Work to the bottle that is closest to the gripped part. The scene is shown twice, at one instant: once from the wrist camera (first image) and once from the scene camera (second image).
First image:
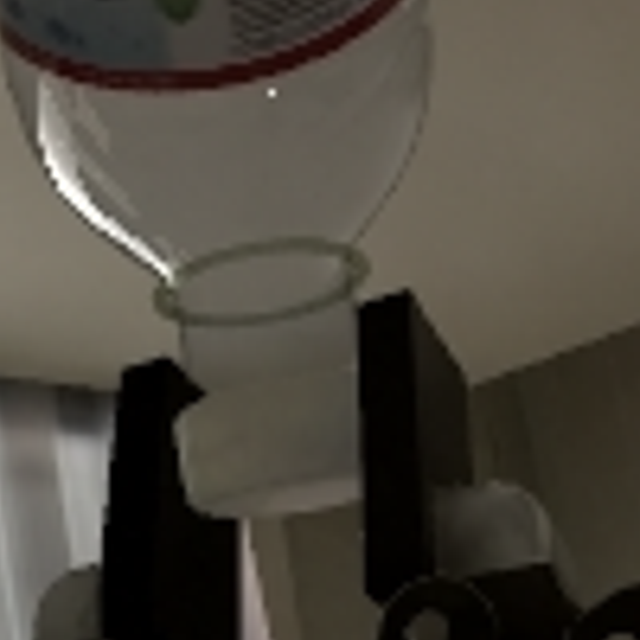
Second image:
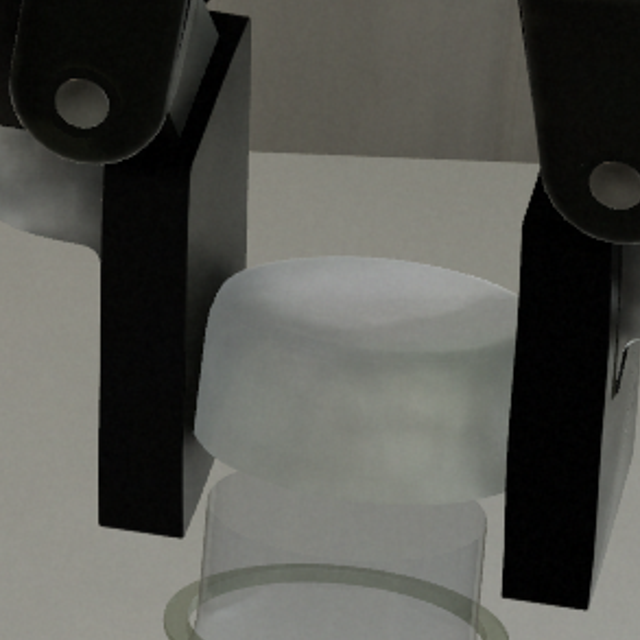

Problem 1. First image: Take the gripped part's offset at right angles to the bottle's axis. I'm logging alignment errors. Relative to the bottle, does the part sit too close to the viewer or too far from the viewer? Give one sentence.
It sits too far from the viewer.
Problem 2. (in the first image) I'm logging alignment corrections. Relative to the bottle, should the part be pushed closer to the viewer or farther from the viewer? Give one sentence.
It should be pushed closer to the viewer.
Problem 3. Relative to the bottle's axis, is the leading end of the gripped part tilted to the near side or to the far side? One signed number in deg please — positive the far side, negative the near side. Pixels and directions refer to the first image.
-1
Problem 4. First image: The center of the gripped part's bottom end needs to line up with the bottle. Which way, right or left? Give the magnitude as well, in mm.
0.5 mm left
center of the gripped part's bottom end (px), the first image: (286, 405)
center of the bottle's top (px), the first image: (275, 364)
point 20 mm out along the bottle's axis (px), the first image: (301, 522)
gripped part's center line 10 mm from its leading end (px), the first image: (299, 483)
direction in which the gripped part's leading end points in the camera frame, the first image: [-0.15, -0.96, 0.25]
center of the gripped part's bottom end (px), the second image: (367, 443)
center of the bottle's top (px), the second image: (347, 509)
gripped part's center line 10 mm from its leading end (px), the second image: (379, 325)
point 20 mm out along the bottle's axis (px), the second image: (368, 271)
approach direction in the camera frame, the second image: [-0.07, 0.93, 0.36]
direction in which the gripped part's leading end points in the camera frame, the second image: [-0.09, 0.93, 0.35]
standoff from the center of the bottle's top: 4.6 mm
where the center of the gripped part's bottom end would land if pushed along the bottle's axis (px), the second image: (362, 497)
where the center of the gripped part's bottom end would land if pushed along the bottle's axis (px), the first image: (280, 370)
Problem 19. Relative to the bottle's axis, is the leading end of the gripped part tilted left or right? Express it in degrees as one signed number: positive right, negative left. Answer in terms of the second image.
-1
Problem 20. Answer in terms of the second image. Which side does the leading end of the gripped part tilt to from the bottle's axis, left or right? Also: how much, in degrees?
1° left
